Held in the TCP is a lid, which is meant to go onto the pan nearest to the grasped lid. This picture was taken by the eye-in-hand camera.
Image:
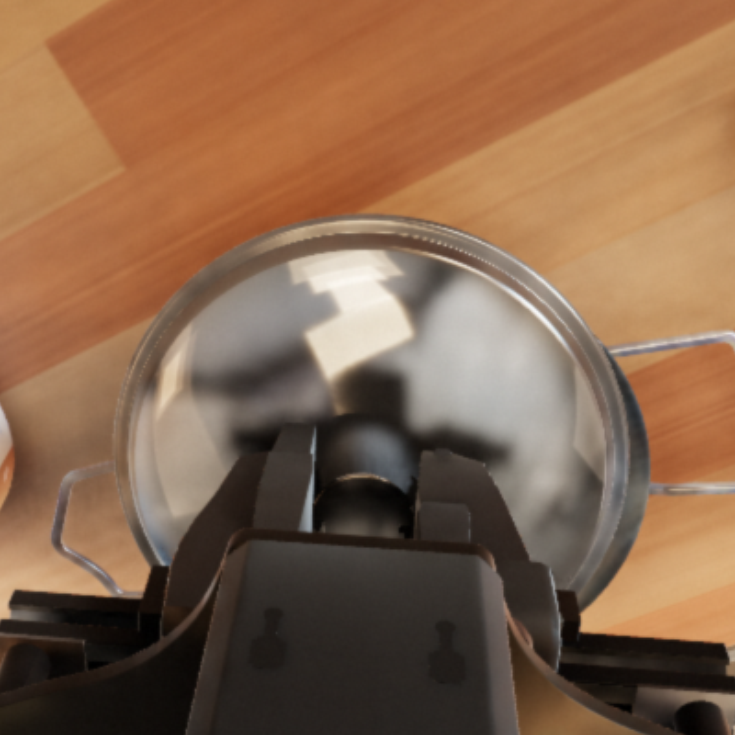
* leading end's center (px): [365, 462]
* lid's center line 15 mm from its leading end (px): [363, 499]
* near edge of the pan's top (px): [404, 253]
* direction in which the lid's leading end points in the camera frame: [0.11, -0.33, 0.94]
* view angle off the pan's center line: 33 degrees
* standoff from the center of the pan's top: 16.6 mm
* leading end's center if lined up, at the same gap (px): [393, 534]
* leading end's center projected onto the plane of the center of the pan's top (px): [368, 416]
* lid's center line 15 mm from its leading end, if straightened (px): [362, 509]

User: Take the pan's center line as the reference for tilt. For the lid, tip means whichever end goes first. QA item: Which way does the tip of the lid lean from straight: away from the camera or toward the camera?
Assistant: The tip leans 8° away from the camera.

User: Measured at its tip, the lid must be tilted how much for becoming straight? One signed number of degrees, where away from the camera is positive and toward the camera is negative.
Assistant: -8°

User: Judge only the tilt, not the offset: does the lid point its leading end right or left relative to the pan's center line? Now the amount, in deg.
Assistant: 0 degrees

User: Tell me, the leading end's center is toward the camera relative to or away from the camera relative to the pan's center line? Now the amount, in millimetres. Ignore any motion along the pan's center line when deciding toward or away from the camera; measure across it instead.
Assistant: 15.3 mm toward

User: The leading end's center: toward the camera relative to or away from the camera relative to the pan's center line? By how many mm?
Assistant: 15.3 mm toward
